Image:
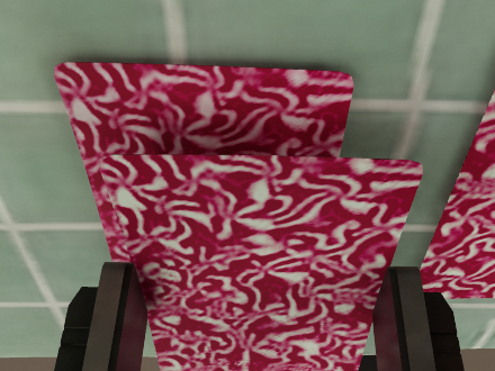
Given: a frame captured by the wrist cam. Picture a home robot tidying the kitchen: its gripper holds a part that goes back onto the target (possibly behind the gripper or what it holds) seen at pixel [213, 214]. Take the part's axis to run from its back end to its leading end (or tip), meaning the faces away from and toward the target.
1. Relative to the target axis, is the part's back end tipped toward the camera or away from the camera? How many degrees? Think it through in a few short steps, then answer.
If it were straight, the part would be seen about 57° from end-on
It's seen about 56° from end-on
Its back end leans 57 - 56 = 1° toward the camera, so its leading end points away from the camera
Final answer: toward, 1°

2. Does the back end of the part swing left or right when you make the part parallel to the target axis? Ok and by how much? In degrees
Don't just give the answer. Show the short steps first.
Leading end at [260, 285]
10 mm back along its center line: [260, 322]
If it were straight, that would be at [260, 322]
The difference has a component of 0.4 px left
At about 4.45 px/mm, that's 0.4 / 4.45 = 0.1 mm
Its back end leans asin(0.1 / 10) = 1° that way, so its leading end points right
Final answer: right, 1°

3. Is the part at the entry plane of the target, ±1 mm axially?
no
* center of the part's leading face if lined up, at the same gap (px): [210, 280]
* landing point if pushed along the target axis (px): [260, 219]
